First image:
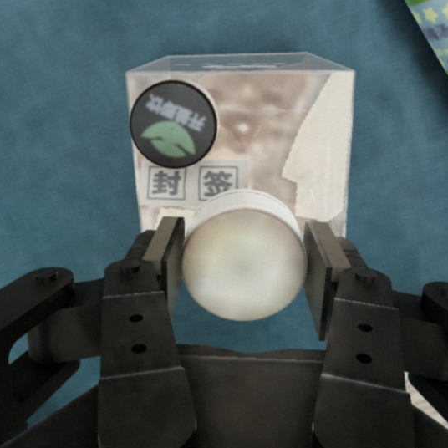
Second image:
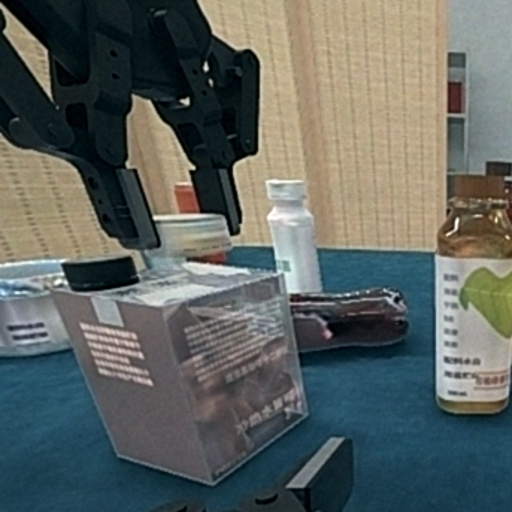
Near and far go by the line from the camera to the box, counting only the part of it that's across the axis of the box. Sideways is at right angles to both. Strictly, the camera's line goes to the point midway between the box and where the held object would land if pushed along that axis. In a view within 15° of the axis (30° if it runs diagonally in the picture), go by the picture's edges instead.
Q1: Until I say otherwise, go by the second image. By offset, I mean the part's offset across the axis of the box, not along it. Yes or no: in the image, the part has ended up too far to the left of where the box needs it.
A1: No

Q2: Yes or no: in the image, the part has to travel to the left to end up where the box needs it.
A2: Yes

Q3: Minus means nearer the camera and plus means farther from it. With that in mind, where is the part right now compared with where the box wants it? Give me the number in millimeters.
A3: -13.7 mm

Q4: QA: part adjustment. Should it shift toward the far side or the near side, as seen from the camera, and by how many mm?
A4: Far side, 13.7 mm

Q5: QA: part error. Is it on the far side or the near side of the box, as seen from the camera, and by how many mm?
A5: Near side, 13.7 mm
